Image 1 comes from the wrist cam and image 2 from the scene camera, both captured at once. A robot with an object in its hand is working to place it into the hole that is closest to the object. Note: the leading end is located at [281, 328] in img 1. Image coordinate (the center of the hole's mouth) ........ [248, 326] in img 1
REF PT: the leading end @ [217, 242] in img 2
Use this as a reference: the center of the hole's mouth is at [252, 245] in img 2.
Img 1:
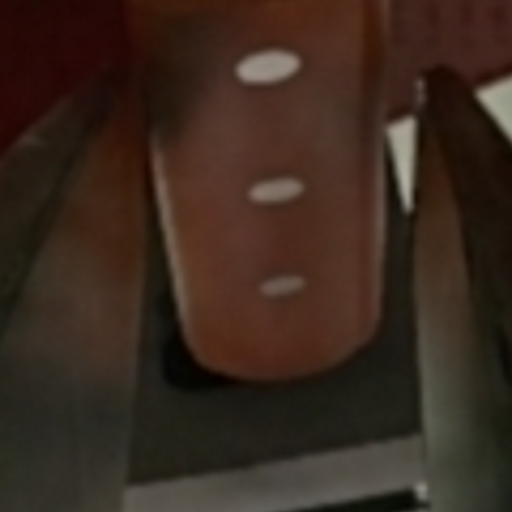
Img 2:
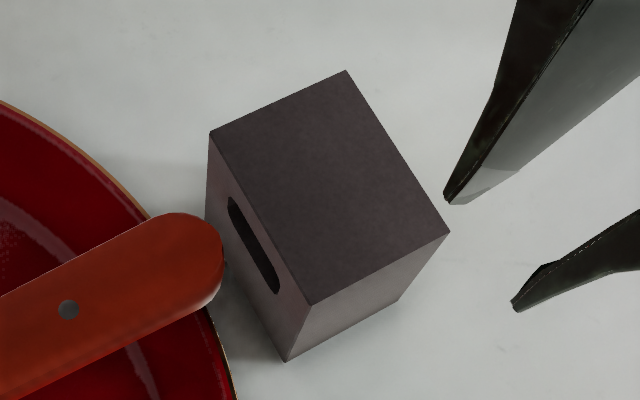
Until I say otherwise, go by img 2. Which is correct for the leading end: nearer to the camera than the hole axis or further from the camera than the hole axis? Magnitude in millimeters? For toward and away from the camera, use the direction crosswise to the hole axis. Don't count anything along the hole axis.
3 mm nearer
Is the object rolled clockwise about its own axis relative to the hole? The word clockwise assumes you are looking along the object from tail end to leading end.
Yes
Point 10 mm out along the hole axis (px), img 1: [246, 306]
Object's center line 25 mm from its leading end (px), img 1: [277, 273]
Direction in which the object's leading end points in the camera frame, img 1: [0.00, 0.49, 0.87]
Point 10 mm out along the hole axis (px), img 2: [221, 262]
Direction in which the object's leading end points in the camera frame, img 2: [0.85, -0.44, 0.30]
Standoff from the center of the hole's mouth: 9 mm
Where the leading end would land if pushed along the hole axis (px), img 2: [246, 228]
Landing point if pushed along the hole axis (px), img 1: [281, 345]
